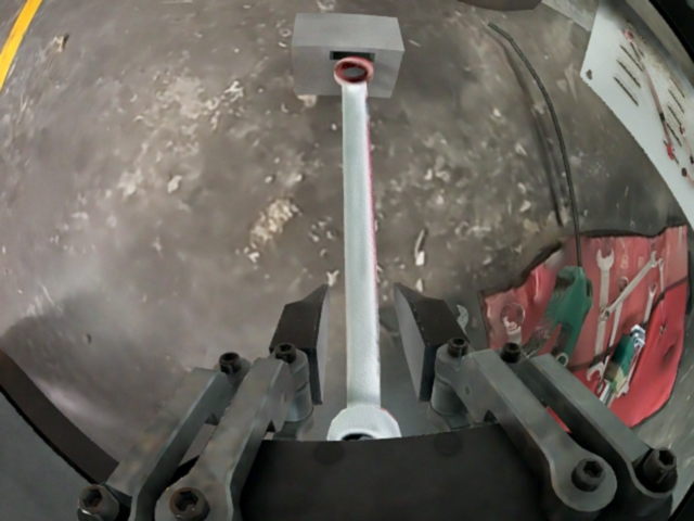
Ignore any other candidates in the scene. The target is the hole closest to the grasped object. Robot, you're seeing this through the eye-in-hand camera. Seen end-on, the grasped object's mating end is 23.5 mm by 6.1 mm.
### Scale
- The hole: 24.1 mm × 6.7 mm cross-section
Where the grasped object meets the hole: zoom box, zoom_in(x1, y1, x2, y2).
zoom_in(270, 10, 410, 150)
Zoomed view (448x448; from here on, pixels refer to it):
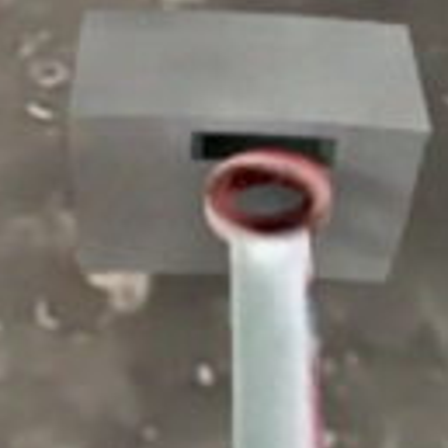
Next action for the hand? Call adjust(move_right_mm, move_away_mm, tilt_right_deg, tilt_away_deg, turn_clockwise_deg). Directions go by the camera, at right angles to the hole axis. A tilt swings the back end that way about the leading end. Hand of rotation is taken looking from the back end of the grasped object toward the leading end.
adjust(-0.3, -0.3, 0, 0, 7)
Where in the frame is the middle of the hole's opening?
(263, 148)
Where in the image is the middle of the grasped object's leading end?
(265, 160)
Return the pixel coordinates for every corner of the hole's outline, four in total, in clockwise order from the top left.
(202, 133), (326, 139), (322, 164), (201, 158)
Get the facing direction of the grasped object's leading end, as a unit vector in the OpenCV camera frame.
[-0.02, -0.97, 0.25]
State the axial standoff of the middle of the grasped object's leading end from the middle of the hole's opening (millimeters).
3.7 mm
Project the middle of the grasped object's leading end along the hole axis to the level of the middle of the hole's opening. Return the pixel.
(265, 149)
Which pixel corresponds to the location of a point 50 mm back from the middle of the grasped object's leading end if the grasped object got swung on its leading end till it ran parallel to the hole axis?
(275, 347)
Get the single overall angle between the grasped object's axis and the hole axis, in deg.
0 degrees
